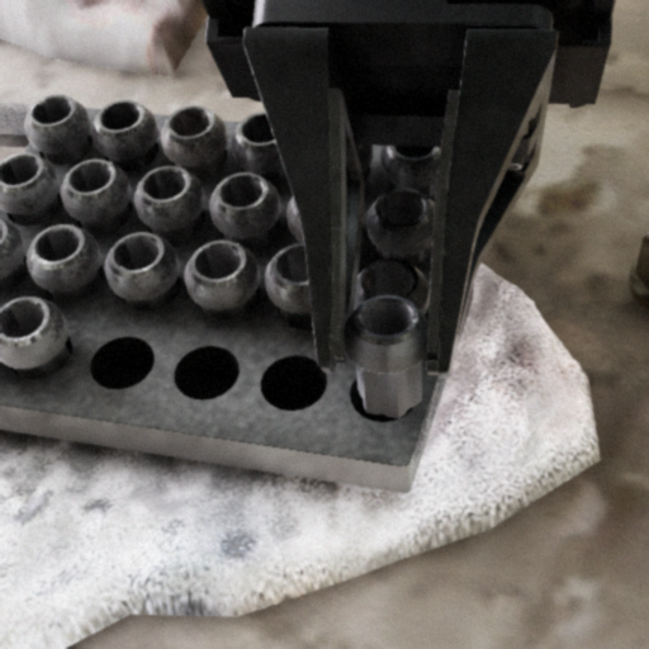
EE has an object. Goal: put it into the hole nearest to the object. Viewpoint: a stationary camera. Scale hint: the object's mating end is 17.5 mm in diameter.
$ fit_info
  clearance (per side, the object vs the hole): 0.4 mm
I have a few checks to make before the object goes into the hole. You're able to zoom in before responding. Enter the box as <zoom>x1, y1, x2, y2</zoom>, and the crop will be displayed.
<zoom>290, 290, 490, 490</zoom>
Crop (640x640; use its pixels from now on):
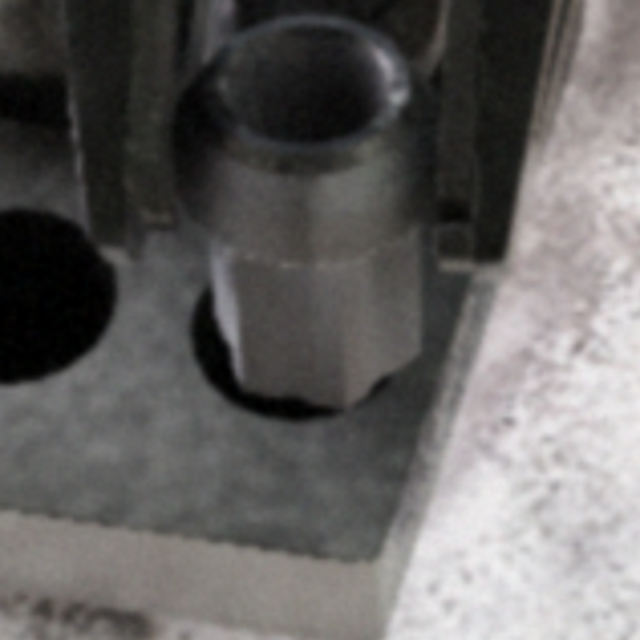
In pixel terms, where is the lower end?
(317, 337)
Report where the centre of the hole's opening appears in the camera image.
(299, 329)
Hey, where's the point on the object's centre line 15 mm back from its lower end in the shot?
(311, 207)
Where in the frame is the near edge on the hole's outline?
(307, 422)
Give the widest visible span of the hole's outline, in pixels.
218
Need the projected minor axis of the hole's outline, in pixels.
181
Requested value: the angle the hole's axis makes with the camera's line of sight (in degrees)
34
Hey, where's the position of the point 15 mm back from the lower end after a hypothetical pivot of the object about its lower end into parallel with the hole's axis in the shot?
(308, 232)
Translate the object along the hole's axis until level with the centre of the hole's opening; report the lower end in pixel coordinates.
(321, 379)
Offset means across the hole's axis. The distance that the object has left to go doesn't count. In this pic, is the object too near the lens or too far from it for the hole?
Too near
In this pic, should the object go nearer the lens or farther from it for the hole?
Farther
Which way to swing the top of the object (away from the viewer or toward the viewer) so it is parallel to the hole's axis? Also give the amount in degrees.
10 deg toward
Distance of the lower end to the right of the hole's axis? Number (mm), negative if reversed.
1.5
